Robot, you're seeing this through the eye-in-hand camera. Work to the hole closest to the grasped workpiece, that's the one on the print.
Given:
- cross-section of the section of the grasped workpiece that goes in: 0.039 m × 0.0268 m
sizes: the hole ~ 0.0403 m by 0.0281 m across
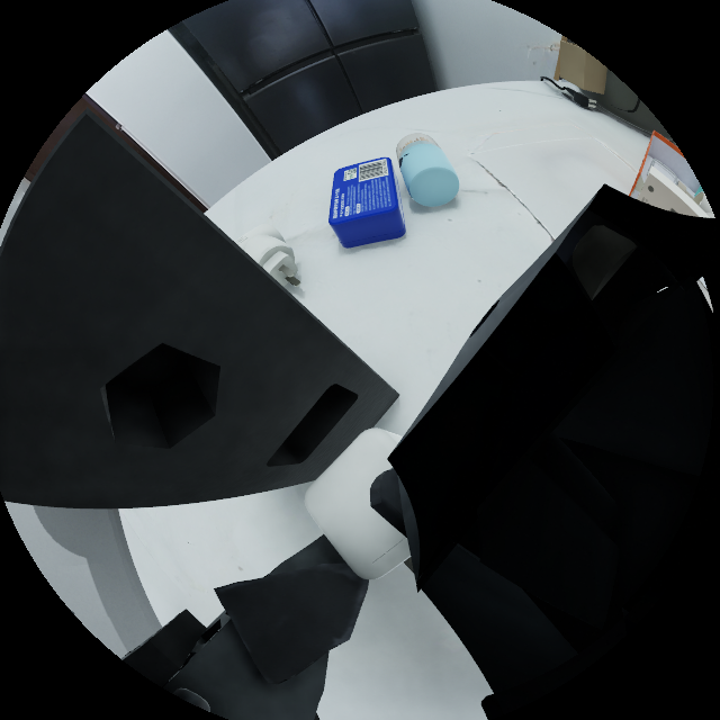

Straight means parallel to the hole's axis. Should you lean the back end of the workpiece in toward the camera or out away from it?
away

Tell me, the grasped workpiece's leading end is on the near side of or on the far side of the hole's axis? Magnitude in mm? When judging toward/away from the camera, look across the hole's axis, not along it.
0.8 mm to the far side

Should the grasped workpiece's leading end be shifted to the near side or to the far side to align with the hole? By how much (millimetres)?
0.8 mm to the near side

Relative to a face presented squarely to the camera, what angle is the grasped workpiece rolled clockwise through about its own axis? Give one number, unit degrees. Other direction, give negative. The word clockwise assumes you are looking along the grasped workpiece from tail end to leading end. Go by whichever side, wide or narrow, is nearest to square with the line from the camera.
-20.6

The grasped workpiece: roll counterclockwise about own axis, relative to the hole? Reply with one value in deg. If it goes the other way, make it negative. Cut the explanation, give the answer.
1.2

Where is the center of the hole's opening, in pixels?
(315,429)

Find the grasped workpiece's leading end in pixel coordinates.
(350,462)

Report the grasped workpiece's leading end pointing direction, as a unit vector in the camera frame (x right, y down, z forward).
[-0.60, -0.55, 0.58]

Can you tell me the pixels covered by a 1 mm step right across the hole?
2.6

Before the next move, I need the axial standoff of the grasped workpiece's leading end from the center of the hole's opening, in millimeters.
18.5

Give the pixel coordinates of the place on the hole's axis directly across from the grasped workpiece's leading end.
(348,463)

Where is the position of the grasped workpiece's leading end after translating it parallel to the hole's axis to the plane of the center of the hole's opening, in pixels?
(316,428)

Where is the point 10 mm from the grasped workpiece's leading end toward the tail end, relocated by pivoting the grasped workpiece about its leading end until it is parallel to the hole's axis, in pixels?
(369,481)

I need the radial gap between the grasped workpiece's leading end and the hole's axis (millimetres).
1.0
